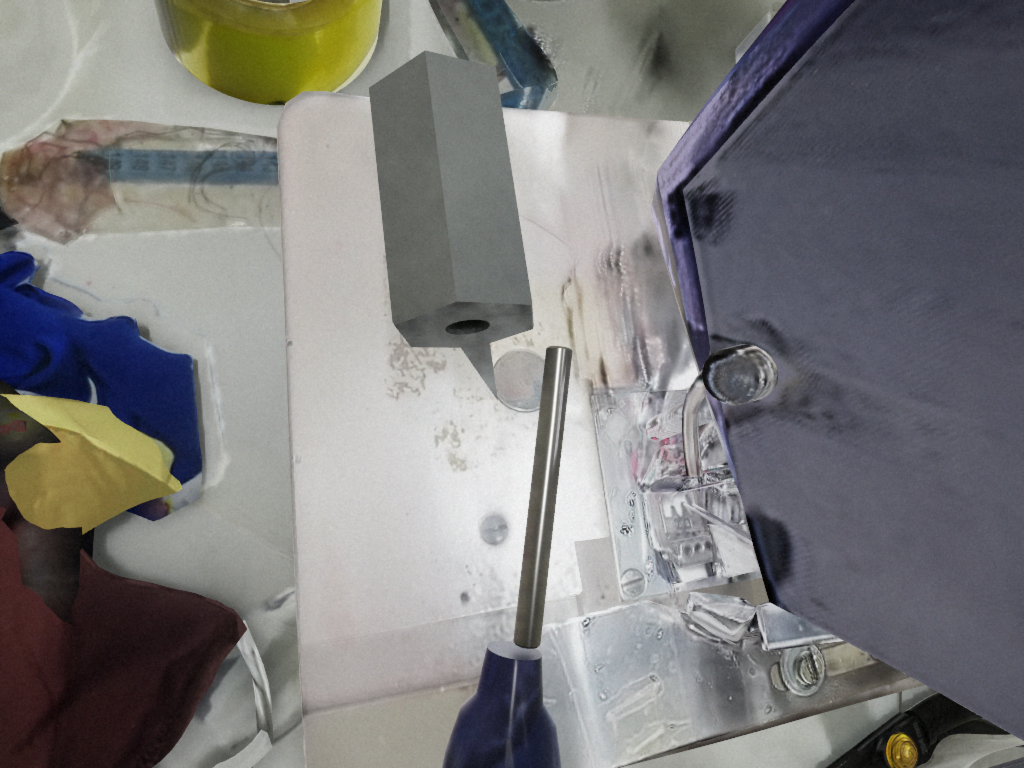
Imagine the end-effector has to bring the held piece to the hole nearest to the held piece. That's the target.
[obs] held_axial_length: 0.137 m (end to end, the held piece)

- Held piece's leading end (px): (559,347)
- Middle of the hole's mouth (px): (467,327)
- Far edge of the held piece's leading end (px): (559,349)
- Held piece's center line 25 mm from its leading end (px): (545,487)
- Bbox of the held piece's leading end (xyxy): [546, 345, 572, 349]
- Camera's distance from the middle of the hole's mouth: 10.3 cm
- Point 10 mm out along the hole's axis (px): (475,386)
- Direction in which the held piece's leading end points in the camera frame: [0.10, -0.99, 0.08]
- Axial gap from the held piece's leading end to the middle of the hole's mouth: 3 mm
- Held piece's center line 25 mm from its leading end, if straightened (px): (582,487)
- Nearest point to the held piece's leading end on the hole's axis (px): (469,343)
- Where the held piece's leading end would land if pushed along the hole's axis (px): (557,332)
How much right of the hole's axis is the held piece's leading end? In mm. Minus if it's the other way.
15
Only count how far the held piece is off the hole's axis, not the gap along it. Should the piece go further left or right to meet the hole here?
left
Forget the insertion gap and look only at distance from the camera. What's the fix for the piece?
Move it toward the camera.
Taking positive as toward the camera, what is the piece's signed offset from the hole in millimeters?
-10 mm
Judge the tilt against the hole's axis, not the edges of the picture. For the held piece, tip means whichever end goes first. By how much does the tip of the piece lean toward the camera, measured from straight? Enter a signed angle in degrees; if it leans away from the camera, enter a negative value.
8°
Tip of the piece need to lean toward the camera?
No
